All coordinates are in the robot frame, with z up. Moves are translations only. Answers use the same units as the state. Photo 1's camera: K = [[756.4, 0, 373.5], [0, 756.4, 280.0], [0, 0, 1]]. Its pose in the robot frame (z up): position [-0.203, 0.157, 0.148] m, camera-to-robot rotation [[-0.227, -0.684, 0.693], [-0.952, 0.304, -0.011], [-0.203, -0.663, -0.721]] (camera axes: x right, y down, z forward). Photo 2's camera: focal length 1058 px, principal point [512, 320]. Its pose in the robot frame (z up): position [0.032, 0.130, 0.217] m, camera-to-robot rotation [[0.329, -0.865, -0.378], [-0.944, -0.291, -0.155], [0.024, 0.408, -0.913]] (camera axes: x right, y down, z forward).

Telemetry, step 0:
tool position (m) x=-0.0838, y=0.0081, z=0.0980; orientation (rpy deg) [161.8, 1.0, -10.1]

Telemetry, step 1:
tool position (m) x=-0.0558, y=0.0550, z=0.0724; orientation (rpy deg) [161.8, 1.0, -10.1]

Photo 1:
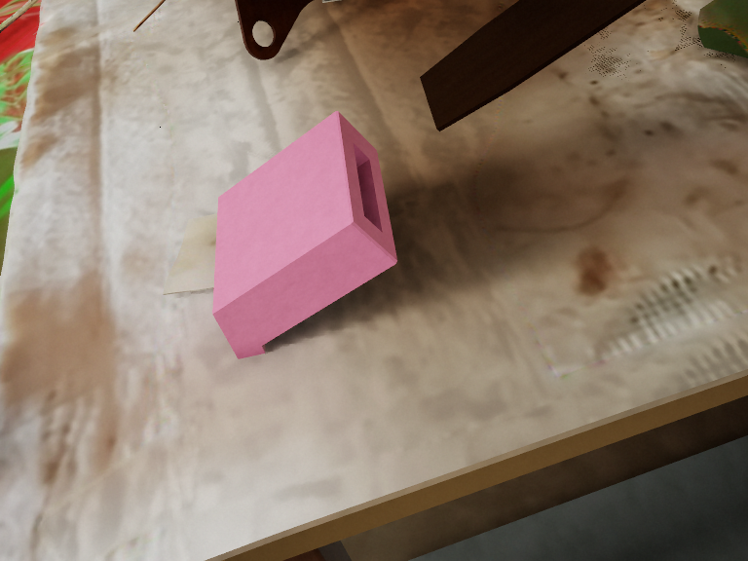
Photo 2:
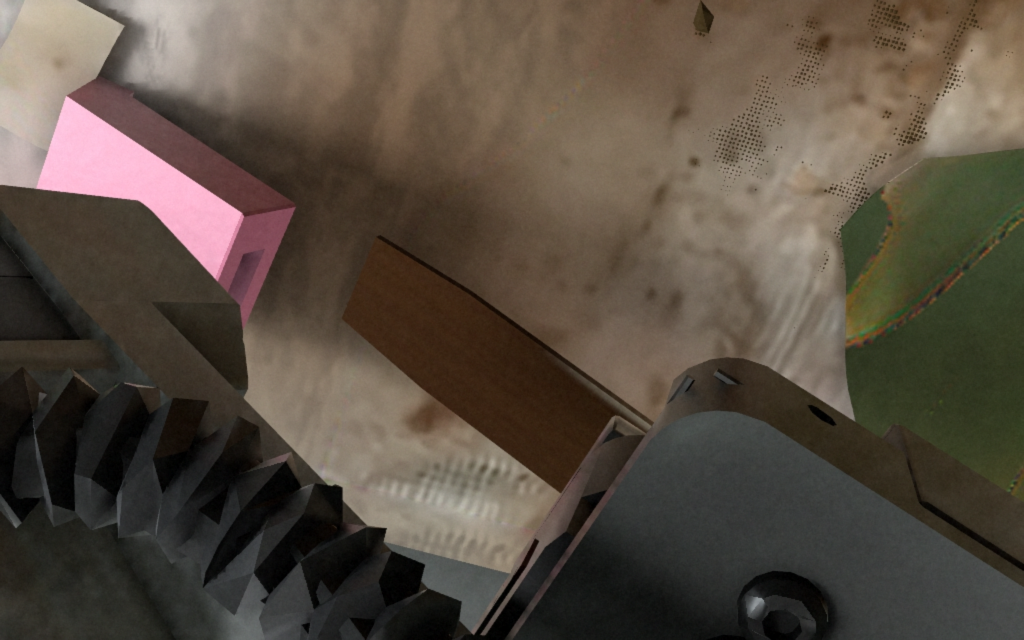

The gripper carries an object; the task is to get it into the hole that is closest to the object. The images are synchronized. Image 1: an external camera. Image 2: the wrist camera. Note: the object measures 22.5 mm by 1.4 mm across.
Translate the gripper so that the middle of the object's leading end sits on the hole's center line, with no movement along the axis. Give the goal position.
x=-0.0751, y=0.0590, z=0.0757

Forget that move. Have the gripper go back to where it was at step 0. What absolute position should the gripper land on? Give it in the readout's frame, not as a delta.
x=-0.0838, y=0.0081, z=0.0980
